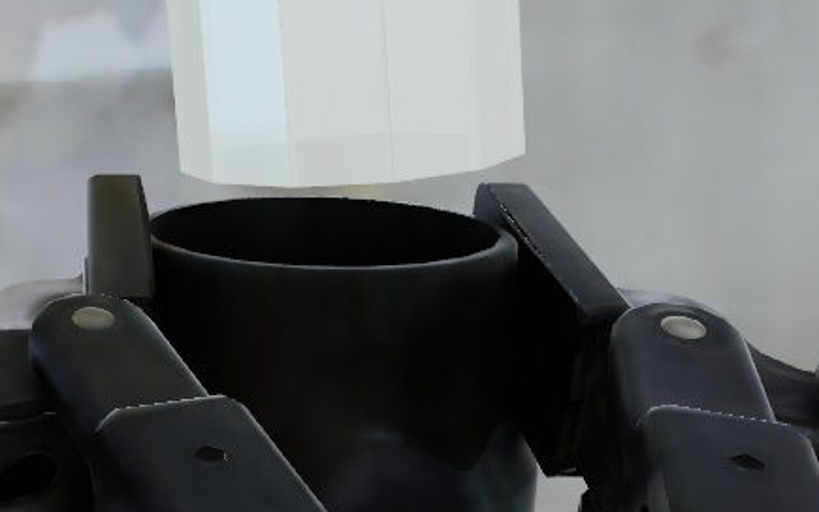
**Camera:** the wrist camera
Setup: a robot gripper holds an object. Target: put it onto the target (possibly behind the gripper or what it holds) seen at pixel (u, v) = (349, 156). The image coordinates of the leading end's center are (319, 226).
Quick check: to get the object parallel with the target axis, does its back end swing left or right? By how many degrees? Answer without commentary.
Right, 5°
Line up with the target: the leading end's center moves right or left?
Right
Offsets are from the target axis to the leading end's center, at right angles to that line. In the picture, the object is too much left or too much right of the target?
Too much left
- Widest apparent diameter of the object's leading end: 387 px
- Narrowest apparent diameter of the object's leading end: 77 px
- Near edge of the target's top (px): (353, 186)
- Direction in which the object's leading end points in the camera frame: [-0.01, -0.99, -0.14]
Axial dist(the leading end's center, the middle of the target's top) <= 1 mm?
No
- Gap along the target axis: 0.85 cm
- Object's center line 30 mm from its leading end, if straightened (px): (335, 456)
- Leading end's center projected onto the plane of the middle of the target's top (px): (314, 159)
